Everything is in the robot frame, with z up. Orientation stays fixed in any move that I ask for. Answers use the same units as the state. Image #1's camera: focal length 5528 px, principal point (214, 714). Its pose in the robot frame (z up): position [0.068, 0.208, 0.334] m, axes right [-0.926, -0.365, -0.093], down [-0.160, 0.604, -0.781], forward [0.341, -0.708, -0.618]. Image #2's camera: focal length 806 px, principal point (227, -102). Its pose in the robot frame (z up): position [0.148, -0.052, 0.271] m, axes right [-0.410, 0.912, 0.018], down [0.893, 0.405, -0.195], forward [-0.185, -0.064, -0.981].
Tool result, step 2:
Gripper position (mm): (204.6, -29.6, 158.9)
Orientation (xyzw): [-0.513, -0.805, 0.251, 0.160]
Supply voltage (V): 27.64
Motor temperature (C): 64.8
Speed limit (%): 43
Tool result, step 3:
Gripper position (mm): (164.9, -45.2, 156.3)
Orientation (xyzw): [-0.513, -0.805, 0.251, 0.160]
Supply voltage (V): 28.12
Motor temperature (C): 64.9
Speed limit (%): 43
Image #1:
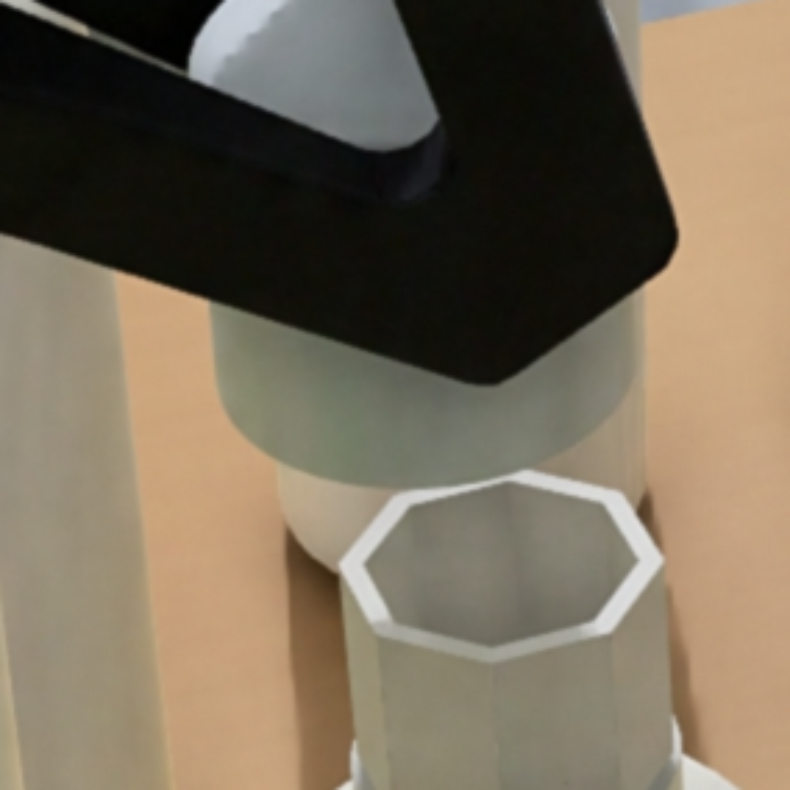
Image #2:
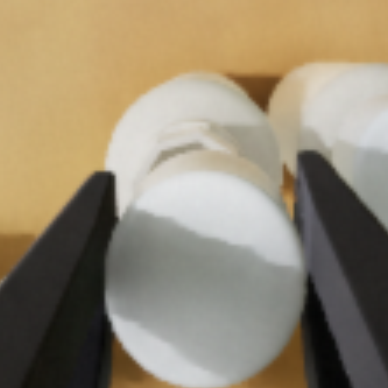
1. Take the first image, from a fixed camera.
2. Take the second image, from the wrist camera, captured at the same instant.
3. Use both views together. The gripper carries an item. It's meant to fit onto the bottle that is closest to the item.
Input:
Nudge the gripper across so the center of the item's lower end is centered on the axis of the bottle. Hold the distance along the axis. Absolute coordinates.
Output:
(162.8, -49.4, 156.3)
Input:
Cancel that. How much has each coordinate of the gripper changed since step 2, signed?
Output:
(-39.7, -15.6, -2.6)
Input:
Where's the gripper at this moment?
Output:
(164.9, -45.2, 156.3)
